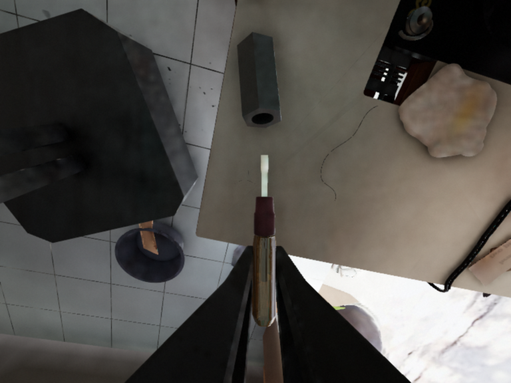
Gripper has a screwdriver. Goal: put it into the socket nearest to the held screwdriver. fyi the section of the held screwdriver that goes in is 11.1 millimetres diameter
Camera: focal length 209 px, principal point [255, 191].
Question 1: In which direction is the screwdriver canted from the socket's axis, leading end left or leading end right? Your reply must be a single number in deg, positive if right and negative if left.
+5
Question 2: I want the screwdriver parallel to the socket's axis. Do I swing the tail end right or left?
Right
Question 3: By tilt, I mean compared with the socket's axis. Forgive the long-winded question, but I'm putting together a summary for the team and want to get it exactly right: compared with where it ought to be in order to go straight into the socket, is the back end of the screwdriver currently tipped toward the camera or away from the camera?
Away
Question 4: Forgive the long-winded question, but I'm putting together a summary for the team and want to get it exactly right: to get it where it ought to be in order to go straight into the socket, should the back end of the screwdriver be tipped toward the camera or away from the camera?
Toward
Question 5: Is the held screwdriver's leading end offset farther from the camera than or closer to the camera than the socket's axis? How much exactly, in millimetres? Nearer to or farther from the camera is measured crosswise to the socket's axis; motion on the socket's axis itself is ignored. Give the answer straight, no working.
Closer, 0.5 mm
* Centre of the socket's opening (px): [262, 118]
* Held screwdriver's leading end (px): [264, 155]
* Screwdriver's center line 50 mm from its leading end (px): [264, 249]
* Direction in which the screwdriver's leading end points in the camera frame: [0.00, -1.00, 0.03]
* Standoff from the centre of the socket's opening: 21.0 mm
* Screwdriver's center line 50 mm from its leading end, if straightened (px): [273, 252]
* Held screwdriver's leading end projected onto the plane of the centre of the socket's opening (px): [261, 118]
